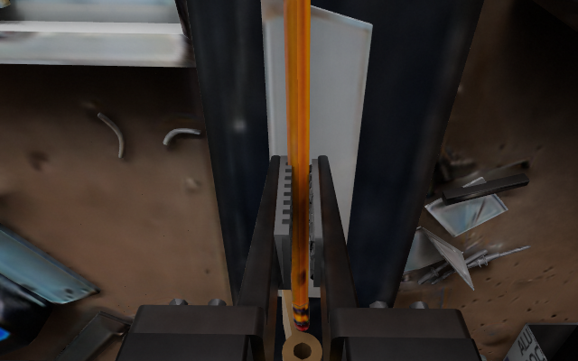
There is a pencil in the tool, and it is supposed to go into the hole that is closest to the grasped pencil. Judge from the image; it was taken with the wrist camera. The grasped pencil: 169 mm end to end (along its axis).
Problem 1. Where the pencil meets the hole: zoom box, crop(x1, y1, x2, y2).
crop(250, 261, 350, 361)
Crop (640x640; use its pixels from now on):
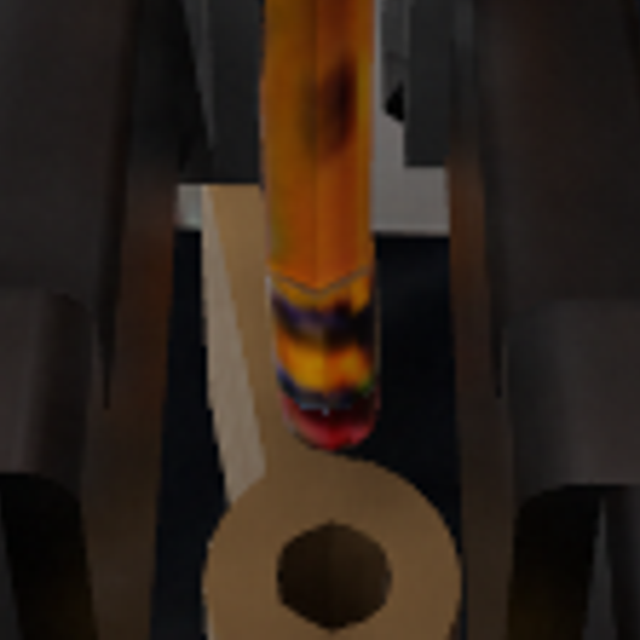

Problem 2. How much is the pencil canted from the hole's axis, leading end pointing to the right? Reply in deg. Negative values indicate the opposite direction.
1

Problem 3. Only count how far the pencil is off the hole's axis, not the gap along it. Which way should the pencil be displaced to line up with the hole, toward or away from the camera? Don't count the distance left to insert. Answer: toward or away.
toward

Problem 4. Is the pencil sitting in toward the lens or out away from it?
out

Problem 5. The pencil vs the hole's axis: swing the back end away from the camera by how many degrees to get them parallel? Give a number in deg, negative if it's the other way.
0

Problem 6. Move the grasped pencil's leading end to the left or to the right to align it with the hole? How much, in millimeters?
0.5 mm right

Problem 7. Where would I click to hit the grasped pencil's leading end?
[329, 420]

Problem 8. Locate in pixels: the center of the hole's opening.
[333, 575]

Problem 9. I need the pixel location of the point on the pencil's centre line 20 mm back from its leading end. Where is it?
[325, 270]

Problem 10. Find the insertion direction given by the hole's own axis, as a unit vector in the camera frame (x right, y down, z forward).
[0.01, 0.80, 0.60]

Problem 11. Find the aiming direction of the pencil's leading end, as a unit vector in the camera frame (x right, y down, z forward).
[0.04, 0.80, 0.60]

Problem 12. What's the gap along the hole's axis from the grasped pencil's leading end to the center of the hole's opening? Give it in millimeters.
12.2 mm

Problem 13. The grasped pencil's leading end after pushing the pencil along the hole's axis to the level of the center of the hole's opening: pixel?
[328, 501]
